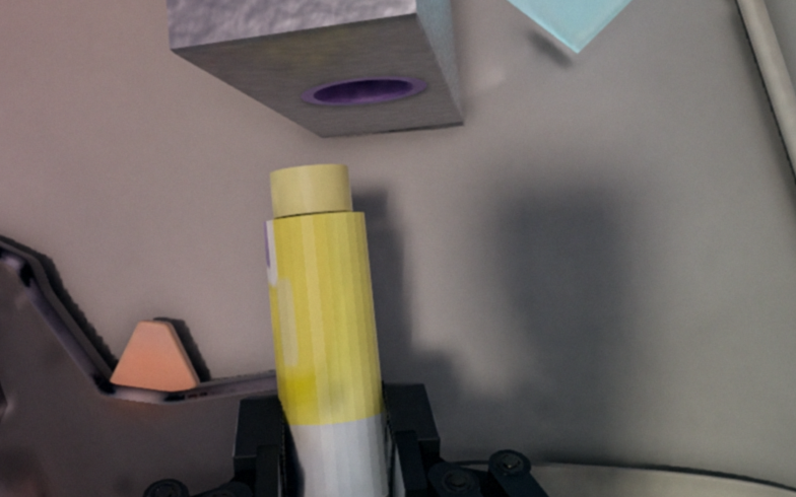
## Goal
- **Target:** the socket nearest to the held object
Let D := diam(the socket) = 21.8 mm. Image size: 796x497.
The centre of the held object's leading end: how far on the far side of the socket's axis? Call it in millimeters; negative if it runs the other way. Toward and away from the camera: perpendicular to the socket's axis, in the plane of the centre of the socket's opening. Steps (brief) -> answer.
Leading end at [308, 170], socket at [363, 91]
Gap along the axis ≈ 16.2 mm
Pushed straight in, it lands at [302, 93]
Its miss has a component of 4.0 px to the near side
Scale that way ≈ 1.0 px/mm
Offset = 4.0 / 1.0 = 4.0 mm
=> -4.0

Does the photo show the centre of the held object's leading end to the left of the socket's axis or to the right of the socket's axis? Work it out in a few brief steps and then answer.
Leading end at [308, 170], socket at [363, 91]
Gap along the axis ≈ 16.2 mm
Pushed straight in, it lands at [302, 93]
Its miss has a component of 61.3 px left
Scale that way ≈ 4.76 px/mm
Offset = 61.3 / 4.76 = 12.9 mm
=> left

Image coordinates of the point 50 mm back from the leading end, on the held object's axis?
[332, 417]

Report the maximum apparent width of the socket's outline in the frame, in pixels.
102 px

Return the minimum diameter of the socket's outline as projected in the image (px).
21 px

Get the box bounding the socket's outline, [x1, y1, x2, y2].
[312, 79, 414, 102]

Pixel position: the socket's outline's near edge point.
[364, 80]

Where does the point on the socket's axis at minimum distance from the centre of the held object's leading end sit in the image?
[370, 166]

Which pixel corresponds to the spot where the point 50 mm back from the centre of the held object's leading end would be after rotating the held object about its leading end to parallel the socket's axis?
[330, 417]
